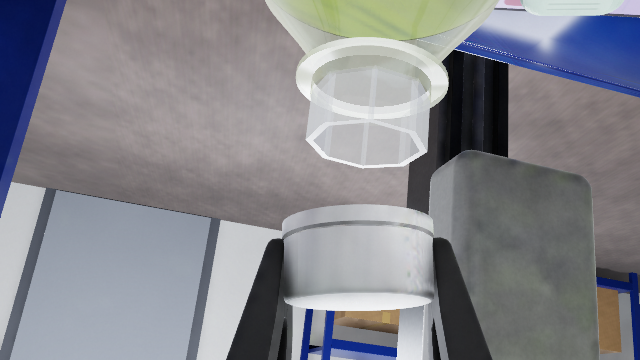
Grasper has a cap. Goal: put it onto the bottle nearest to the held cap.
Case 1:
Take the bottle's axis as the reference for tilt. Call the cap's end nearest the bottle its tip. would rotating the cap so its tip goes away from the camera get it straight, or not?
yes
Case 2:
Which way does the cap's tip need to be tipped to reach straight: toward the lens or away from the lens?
Away from the lens, by 2.4°.
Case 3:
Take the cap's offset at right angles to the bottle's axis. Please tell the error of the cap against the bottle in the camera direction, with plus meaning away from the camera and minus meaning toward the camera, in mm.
+7.6 mm
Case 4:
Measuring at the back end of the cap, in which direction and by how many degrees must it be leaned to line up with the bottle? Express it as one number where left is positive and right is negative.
+6.3°
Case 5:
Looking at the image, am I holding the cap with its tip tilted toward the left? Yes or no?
Yes
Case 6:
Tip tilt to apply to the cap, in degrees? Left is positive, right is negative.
-6.3°
